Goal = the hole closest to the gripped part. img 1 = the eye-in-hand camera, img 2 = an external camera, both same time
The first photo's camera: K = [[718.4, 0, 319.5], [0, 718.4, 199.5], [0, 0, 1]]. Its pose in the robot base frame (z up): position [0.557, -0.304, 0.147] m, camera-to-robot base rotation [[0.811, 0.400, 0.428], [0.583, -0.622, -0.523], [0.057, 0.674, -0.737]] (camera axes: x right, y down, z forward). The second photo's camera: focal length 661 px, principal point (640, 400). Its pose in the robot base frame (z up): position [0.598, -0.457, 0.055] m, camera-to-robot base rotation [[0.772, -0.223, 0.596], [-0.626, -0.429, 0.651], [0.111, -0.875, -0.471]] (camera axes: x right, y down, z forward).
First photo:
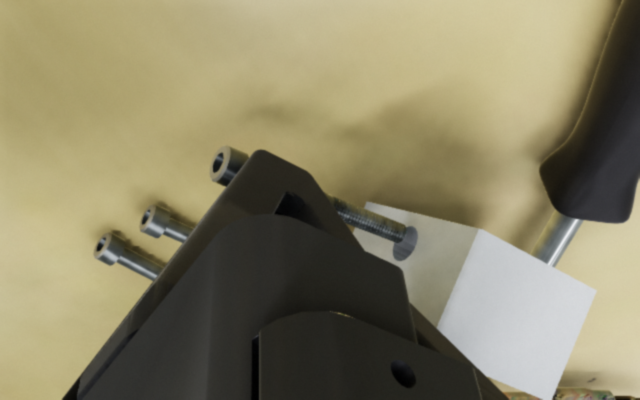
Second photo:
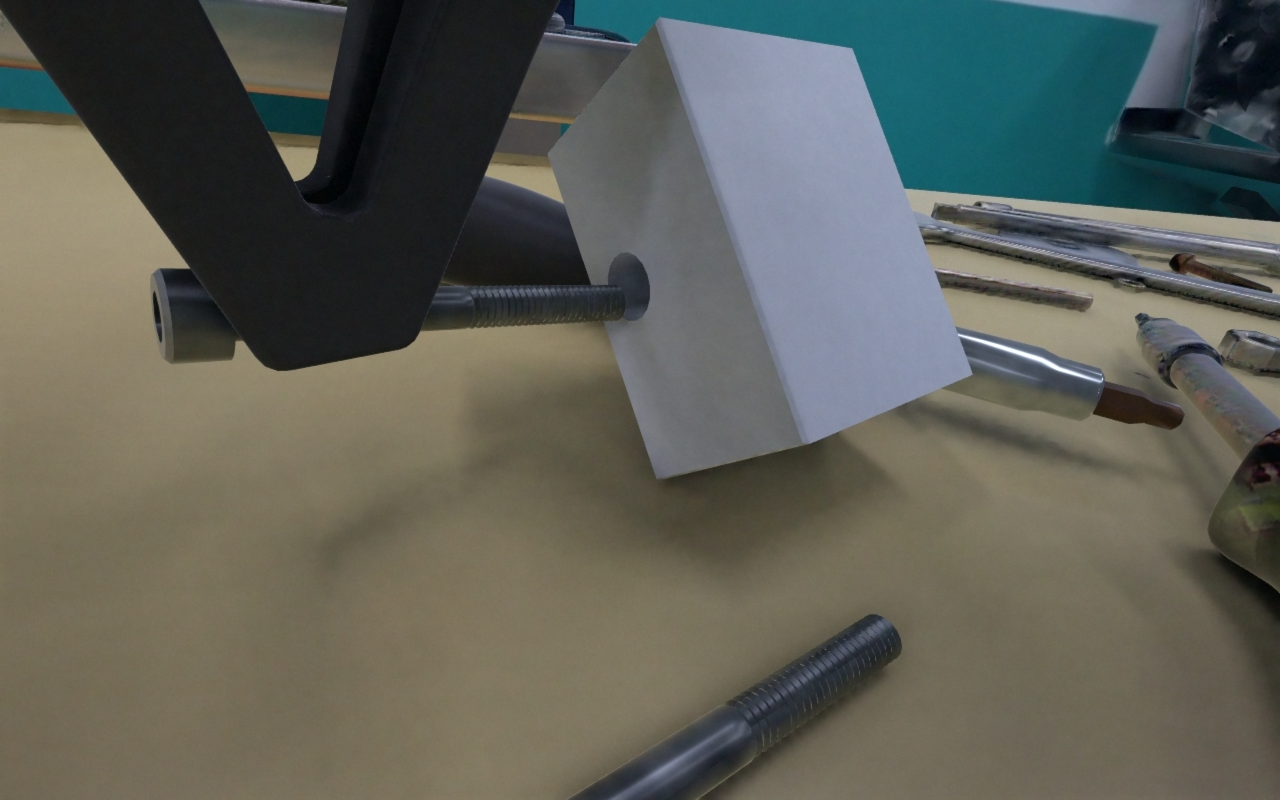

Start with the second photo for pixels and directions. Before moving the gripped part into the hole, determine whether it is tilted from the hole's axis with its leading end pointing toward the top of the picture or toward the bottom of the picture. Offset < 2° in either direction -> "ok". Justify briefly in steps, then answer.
Leading end at (617, 302)
50 mm back along its center line: (181, 316)
If it were straight, that would be at (190, 375)
The difference has a component of 59.7 px toward the top of the picture
At about 11.28 px/mm, that's 59.7 / 11.28 = 5.3 mm
Its tail end leans asin(5.3 / 50) = 6° that way, so its leading end points toward the bottom of the picture
Final answer: down
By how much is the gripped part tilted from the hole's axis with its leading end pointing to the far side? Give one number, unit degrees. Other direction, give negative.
+3
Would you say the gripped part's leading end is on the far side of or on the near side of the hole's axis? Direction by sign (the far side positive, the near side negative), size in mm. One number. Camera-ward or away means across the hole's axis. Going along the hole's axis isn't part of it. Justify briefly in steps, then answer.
The second photo: leading end at (617, 302), hole at (628, 287)
The first photo: leading end at (401, 233), hole at (405, 243)
Let g be the gap along the axis, d the offset away from the second photo's camera, and s the offset downward in the second photo
s ≈ 1.8 mm
In the second photo it looks 1.8 mm out along the axis: 0.79 g + 0.61 d - 0.01 s = 1.8
In the first photo it looks -1.7 mm across the axis (down is positive): -0.98 d - 0.19 s = -1.7
Solving: g = 1.2 mm, d = 1.4 mm
Final answer: +1.4
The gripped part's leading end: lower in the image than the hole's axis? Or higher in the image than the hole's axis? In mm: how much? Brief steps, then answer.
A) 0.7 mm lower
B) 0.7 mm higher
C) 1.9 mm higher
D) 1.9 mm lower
Leading end at (617, 302), hole at (628, 287)
Gap along the axis ≈ 1.3 mm
Pushed straight in, it lands at (624, 301)
Its miss has a component of 13.6 px toward the bottom of the picture
Scale that way ≈ 7.34 px/mm
Offset = 13.6 / 7.34 = 1.9 mm
Final answer: D
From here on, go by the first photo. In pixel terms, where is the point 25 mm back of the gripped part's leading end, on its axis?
(319, 202)
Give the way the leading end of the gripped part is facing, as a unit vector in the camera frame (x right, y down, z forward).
[0.80, 0.31, 0.51]
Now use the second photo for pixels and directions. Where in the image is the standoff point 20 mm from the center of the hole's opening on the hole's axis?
(496, 307)
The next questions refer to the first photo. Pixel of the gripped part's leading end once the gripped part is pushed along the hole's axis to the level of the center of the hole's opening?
(405, 235)
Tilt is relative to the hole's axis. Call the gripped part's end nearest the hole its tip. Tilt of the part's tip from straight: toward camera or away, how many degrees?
Away, 5°
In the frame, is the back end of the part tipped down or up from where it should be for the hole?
down
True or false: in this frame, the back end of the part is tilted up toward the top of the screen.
False
